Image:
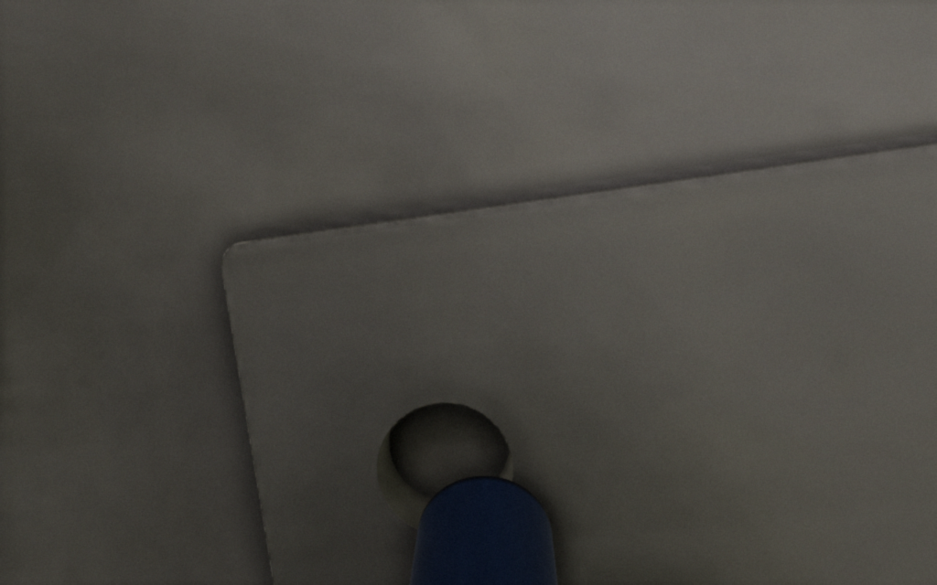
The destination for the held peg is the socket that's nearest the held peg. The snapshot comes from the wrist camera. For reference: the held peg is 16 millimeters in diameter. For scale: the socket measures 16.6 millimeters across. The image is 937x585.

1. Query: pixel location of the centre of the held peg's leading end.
(484, 534)

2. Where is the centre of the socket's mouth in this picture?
(444, 469)

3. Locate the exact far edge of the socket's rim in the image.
(440, 535)

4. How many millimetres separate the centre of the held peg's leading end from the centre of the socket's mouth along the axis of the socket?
5 mm

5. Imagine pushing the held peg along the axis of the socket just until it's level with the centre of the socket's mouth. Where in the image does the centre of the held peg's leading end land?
(484, 520)

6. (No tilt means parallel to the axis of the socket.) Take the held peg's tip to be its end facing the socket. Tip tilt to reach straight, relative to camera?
11° away from the camera.

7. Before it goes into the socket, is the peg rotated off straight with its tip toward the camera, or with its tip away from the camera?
It's rotated with its tip toward the camera.

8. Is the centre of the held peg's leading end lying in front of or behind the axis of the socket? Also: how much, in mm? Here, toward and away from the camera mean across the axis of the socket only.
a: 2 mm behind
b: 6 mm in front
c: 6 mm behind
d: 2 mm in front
c
